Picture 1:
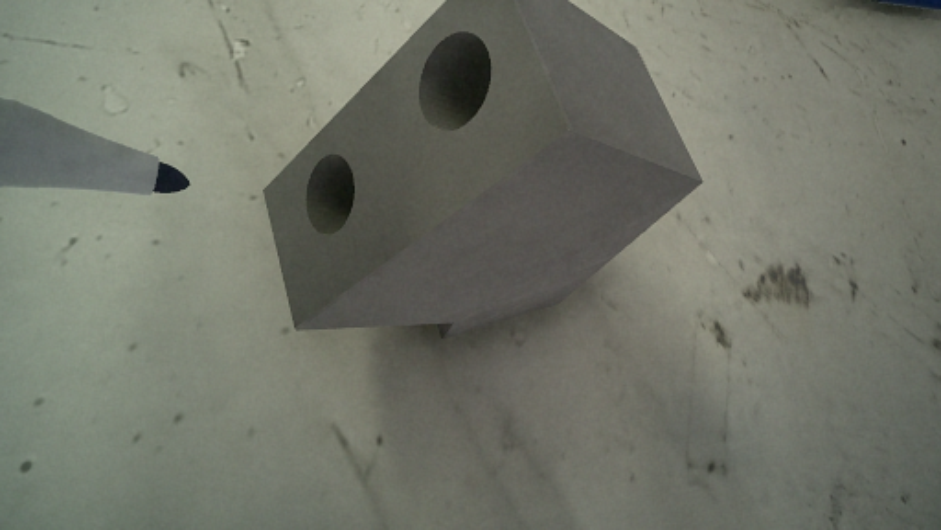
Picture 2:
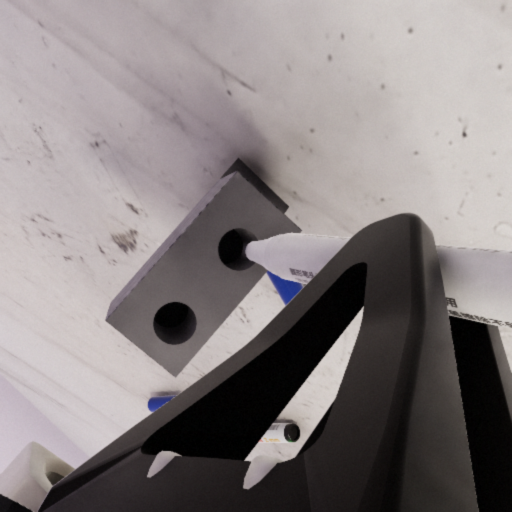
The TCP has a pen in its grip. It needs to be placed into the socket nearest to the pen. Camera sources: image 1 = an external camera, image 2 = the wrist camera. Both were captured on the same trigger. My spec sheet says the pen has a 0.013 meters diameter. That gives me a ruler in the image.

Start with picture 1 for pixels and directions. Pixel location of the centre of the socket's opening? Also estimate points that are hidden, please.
(329, 194)
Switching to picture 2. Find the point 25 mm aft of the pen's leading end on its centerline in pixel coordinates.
(286, 255)
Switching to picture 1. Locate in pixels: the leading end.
(190, 184)
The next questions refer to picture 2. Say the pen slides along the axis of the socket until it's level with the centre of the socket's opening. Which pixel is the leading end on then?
(232, 246)
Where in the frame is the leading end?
(246, 249)
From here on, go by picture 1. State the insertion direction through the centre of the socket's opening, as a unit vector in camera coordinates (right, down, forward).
[0.66, 0.04, 0.75]
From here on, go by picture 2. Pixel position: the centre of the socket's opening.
(239, 249)
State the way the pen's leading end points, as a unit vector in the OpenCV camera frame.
[-0.46, -0.08, 0.88]
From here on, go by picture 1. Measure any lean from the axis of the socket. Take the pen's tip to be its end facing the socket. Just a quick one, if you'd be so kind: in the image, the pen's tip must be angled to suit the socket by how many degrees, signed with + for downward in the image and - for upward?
-5.0°
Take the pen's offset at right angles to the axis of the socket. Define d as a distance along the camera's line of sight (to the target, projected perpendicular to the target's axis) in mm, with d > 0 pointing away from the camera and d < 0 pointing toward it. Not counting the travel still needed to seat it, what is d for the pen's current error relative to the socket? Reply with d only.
-2
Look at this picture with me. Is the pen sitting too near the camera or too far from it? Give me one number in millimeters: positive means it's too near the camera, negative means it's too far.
+2 mm
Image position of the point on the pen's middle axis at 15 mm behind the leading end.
(76, 159)
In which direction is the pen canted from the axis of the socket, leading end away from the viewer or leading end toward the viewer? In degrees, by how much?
15.2° toward
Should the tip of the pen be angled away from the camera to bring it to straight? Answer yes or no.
yes
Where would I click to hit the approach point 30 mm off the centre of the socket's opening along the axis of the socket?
(164, 169)
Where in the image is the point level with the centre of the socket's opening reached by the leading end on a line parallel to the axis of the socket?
(334, 204)
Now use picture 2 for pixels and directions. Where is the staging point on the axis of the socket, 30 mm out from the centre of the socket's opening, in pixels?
(255, 254)
